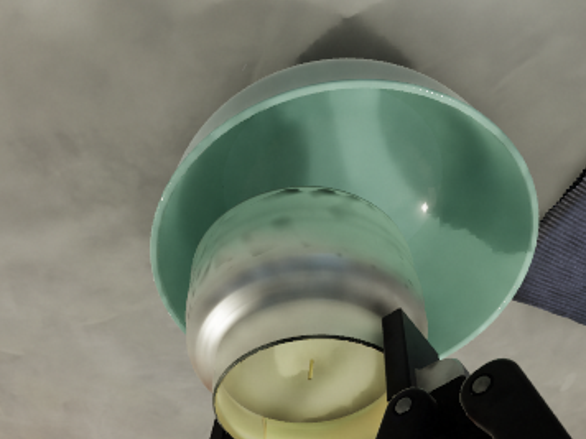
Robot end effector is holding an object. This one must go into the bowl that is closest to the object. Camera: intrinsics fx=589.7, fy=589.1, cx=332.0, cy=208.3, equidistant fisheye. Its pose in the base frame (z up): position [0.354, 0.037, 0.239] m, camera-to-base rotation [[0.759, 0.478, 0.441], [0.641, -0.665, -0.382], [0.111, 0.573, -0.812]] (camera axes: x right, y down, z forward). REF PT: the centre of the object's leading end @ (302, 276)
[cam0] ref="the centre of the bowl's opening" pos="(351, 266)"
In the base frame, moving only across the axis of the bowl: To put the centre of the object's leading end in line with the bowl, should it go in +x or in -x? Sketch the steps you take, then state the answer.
Move right ≈ 18.7 mm, along [0.69, 0.73, 0.00]
Move away from the camera ≈ 3.2 mm, along [0.73, -0.69, 0.00]
x: 18.7 × 0.69 + 3.2 × 0.73 = 15.2 mm
Final answer: +x

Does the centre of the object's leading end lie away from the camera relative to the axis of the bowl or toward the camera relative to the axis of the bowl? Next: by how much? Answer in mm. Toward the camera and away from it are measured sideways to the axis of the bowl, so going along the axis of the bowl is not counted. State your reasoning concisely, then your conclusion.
Leading end at (302, 276), bowl at (351, 266)
Gap along the axis ≈ 4.8 mm
Pushed straight in, it lands at (301, 268)
Its miss has a component of 6.3 px toward the camera
Scale that way ≈ 2.0 px/mm
Offset = 6.3 / 2.0 = 3.2 mm
Final answer: Toward, 3.2 mm

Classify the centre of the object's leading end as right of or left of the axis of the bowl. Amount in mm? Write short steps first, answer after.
Leading end at (302, 276), bowl at (351, 266)
Gap along the axis ≈ 4.8 mm
Pushed straight in, it lands at (301, 268)
Its miss has a component of 49.9 px left
Scale that way ≈ 2.67 px/mm
Offset = 49.9 / 2.67 = 18.7 mm
Final answer: Left, 18.7 mm

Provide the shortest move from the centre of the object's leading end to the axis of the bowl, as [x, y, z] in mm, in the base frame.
[15.1, 11.4, 0.0]

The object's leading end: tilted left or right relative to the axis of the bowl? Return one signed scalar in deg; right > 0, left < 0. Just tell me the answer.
1

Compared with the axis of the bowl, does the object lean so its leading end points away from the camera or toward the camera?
Away

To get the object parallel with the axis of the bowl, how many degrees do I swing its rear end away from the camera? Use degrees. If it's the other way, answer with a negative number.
2

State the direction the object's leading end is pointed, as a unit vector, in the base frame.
[0.04, -0.02, -1.00]
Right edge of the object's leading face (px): (409, 260)
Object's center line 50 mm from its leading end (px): (311, 380)
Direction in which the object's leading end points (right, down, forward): [-0.09, -0.54, 0.83]
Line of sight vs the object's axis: 40°
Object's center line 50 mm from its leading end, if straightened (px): (314, 384)
